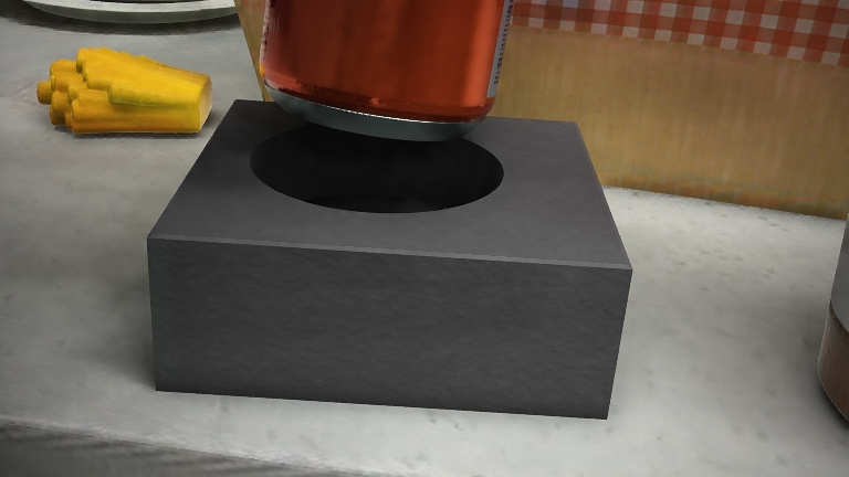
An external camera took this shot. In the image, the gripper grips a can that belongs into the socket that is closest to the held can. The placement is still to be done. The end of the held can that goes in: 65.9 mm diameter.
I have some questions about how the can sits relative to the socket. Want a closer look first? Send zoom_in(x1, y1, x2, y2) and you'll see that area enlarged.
zoom_in(210, 0, 650, 440)
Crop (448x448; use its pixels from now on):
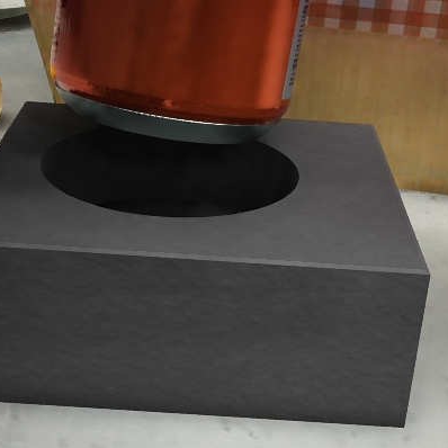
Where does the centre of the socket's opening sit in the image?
(170, 165)
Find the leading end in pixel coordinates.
(165, 120)
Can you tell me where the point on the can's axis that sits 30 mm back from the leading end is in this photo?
(182, 11)
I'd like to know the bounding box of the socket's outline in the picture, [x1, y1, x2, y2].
[40, 124, 299, 217]
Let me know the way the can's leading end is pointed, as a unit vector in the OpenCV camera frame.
[-0.17, 0.94, 0.29]
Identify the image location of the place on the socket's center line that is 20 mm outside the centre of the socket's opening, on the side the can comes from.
(174, 92)
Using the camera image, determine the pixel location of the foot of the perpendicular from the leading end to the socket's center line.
(172, 142)
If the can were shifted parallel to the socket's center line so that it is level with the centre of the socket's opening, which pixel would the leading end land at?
(164, 143)
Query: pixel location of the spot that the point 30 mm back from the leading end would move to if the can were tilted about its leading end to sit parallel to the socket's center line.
(170, 12)
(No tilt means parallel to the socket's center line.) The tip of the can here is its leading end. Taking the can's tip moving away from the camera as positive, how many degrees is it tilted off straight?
-8°
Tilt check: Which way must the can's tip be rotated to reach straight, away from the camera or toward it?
The tip must be rotated 8° away from the camera.
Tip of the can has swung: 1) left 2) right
1
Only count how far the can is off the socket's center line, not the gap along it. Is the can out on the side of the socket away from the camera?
Yes
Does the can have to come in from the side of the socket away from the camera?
Yes
